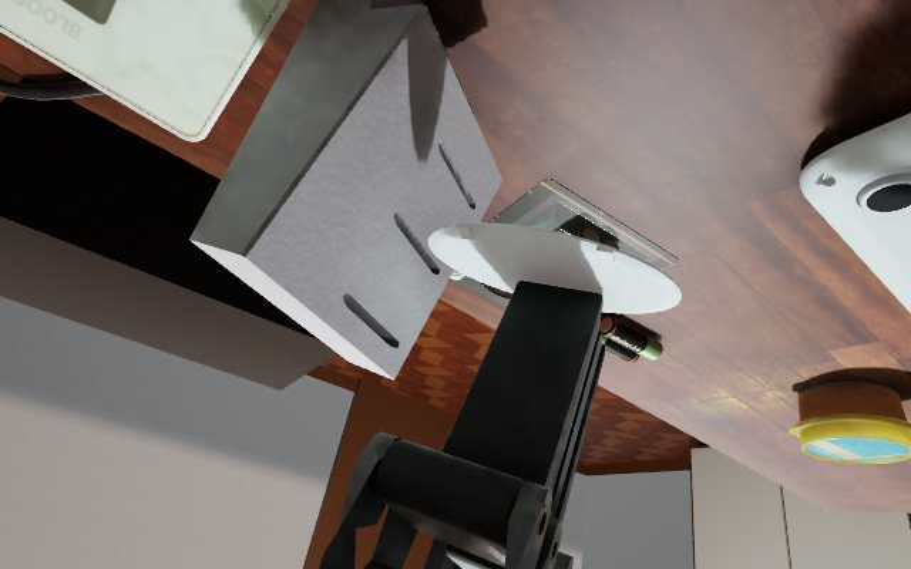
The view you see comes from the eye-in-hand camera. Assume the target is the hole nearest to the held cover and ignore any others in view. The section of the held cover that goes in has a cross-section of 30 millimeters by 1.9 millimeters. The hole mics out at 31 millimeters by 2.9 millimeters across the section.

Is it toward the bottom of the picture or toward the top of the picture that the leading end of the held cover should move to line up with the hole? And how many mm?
Down, 0.4 mm

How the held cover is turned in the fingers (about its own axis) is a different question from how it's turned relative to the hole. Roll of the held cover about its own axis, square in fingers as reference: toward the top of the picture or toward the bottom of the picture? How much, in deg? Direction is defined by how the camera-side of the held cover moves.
Down, 9°

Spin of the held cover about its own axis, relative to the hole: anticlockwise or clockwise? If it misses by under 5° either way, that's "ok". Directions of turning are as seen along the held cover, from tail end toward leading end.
ok

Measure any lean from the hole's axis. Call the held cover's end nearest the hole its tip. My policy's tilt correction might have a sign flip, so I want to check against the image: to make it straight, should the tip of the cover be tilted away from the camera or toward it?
The tip should be tilted away from the camera.

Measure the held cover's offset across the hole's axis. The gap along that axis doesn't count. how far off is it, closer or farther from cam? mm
closer, 2.1 mm

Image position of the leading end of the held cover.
(430, 248)

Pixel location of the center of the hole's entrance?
(418, 246)

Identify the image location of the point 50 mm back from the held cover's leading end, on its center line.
(602, 281)

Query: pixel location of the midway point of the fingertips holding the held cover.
(560, 326)

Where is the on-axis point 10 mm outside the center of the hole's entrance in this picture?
(444, 252)

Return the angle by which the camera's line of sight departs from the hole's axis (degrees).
52°

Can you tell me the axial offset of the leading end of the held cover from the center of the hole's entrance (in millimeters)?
6.2 mm

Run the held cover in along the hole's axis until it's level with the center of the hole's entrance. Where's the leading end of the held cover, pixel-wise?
(414, 244)

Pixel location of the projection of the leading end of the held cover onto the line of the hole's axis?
(434, 250)

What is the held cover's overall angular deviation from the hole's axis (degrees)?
9°
